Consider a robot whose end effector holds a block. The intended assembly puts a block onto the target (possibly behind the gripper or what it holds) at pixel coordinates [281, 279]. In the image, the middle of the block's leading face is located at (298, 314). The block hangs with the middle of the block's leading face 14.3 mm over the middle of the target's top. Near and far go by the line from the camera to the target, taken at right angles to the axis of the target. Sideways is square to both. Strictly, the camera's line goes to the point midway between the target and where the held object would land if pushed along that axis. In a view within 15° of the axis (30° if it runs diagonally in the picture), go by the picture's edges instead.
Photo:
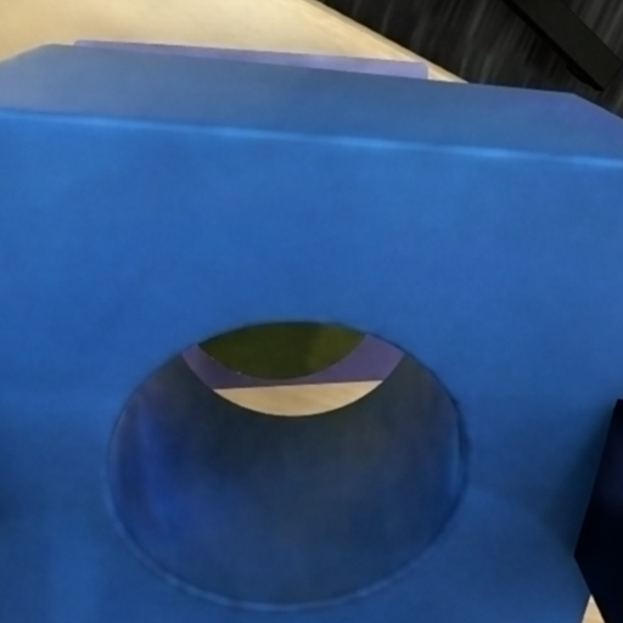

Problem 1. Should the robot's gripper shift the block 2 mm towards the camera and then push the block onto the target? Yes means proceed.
No. Tilt the block's back end 11.8 deg right and 6.0 deg towards the camera, pivoting on its leading end. Then make that move, and guide it straight on.

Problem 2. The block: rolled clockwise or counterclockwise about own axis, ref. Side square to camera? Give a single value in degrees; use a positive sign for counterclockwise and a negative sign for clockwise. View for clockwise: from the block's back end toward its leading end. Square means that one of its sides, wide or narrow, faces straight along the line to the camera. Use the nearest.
-2.4

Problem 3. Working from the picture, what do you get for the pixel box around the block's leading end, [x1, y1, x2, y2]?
[19, 38, 579, 506]

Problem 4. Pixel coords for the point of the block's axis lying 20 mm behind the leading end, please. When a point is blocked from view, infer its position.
(296, 385)

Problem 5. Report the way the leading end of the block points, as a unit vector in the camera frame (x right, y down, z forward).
[-0.11, -0.39, 0.91]

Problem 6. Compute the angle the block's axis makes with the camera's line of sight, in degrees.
27.7

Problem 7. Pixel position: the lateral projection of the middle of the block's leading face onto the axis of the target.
(292, 302)

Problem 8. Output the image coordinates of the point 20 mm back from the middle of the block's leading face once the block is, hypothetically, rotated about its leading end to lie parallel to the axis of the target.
(319, 360)

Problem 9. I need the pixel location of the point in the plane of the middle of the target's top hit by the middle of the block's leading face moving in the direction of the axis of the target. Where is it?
(286, 290)

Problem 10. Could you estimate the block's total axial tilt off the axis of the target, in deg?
13.2
